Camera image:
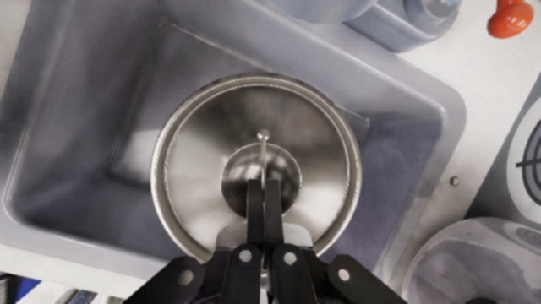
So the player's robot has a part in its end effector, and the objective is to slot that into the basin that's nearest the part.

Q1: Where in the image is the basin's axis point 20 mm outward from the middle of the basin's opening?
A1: (259, 166)

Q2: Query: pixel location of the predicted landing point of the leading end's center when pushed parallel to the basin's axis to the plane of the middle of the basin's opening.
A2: (260, 177)

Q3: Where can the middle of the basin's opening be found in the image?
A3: (255, 159)

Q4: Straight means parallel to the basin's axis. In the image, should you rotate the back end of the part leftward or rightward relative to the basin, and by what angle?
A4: Rightward, 3.1°

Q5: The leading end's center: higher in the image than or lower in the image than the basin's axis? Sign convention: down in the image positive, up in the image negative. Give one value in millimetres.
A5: +11.6

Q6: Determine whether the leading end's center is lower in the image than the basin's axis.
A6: yes

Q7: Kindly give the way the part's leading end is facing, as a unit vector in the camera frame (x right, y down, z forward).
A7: [-0.10, -0.15, 0.98]

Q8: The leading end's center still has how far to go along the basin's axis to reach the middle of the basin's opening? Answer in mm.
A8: Unclear when looking along the axis: roughly 0 to 4 mm. A look from the side would settle it.

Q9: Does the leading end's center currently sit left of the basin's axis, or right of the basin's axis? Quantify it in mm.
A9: right, 2.7 mm

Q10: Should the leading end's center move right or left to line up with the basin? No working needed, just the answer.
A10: left

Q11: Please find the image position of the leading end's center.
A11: (260, 178)
